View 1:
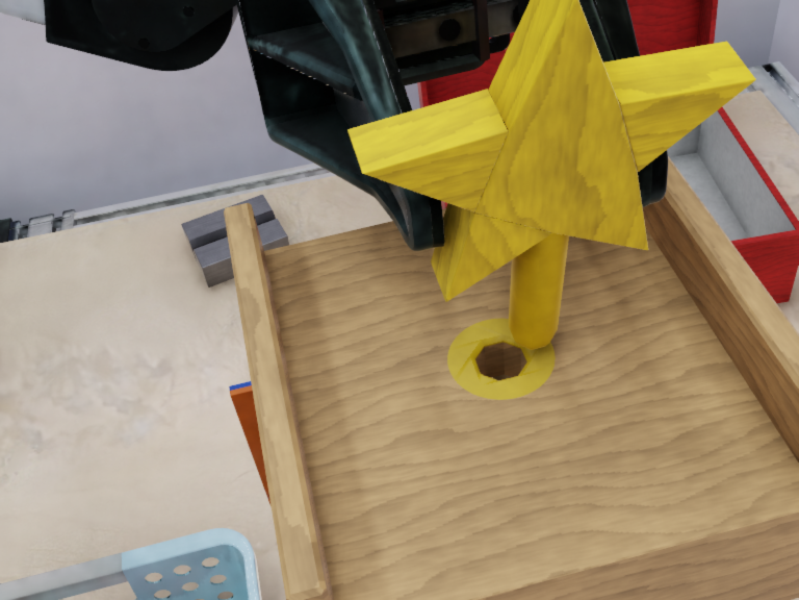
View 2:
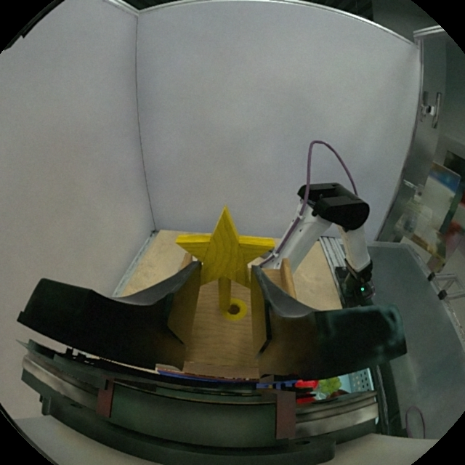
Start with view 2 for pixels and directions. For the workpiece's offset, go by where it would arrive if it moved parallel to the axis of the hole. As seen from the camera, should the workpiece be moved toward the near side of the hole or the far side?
far
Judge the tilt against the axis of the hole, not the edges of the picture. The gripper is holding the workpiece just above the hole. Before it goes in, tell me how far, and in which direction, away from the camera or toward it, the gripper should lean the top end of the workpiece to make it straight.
8.2 degrees, toward the camera
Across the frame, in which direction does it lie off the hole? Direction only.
left
